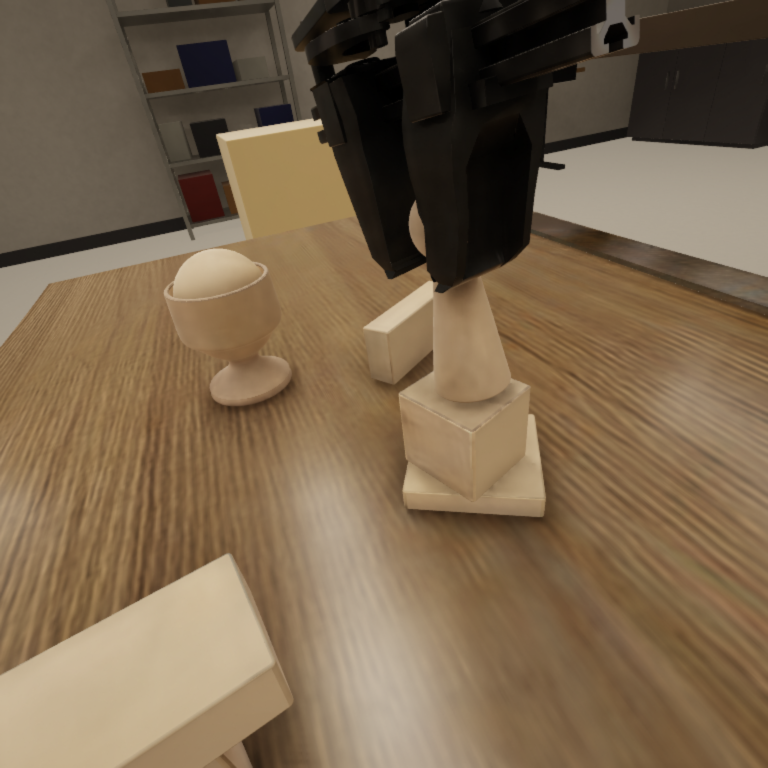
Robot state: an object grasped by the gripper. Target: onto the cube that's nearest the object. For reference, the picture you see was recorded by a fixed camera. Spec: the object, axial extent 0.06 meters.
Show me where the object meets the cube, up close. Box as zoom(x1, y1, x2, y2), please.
zoom(370, 220, 610, 460)
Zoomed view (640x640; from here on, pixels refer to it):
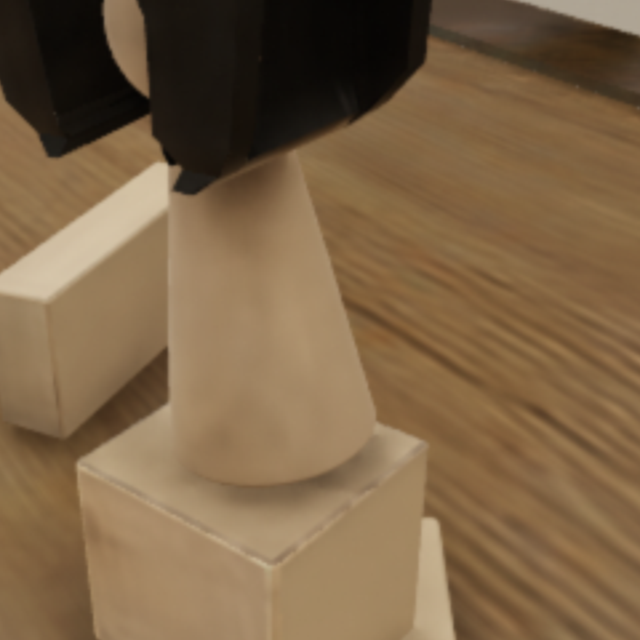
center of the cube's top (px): (248, 451)
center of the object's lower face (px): (271, 428)
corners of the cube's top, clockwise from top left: (70, 461), (228, 360), (433, 441), (274, 567)
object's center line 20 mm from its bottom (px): (248, 280)
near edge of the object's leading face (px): (273, 488)
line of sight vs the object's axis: 57°
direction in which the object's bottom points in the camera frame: [0.23, 0.82, 0.52]
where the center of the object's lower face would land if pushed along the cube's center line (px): (271, 440)
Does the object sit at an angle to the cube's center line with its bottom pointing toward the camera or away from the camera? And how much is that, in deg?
toward, 1°
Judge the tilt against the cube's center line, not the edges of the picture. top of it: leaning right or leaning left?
left
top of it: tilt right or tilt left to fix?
right
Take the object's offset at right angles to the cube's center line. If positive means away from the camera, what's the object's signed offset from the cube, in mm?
+2.2 mm
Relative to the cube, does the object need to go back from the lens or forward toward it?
Forward toward the lens, 2.2 mm.
